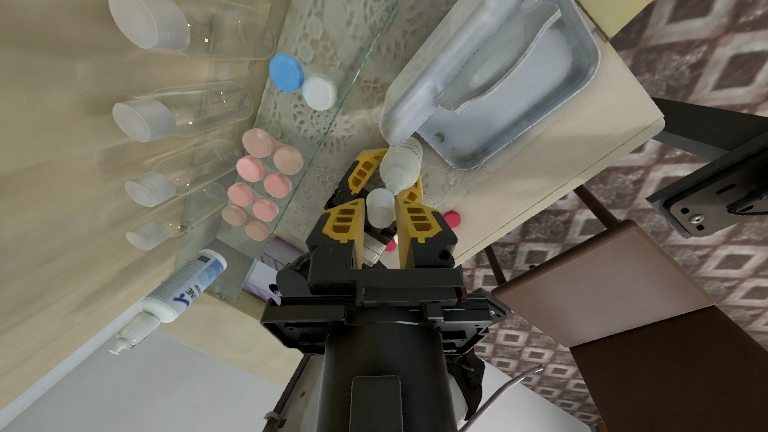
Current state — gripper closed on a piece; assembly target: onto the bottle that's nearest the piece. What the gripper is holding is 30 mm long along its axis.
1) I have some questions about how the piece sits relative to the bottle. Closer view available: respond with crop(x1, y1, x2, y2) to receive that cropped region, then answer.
crop(350, 150, 450, 250)
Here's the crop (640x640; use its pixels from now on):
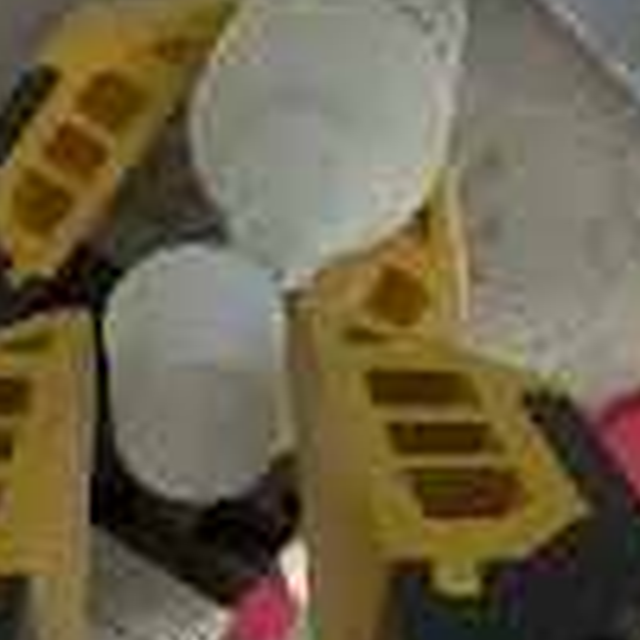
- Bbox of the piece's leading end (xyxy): [104, 244, 284, 407]
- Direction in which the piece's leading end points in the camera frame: [-0.03, -0.48, 0.88]
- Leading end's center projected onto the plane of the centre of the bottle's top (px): (212,280)
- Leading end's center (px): (194,328)

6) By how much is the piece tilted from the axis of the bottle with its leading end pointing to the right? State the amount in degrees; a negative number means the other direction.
-10

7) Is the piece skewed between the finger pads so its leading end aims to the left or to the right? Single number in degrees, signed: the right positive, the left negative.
0

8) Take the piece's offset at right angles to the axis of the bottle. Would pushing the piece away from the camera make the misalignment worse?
Yes

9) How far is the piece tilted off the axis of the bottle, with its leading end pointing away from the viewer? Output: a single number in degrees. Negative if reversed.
9

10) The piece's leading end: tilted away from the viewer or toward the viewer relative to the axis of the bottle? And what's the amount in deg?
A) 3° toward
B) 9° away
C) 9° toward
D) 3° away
B
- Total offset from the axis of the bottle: 8.4 mm
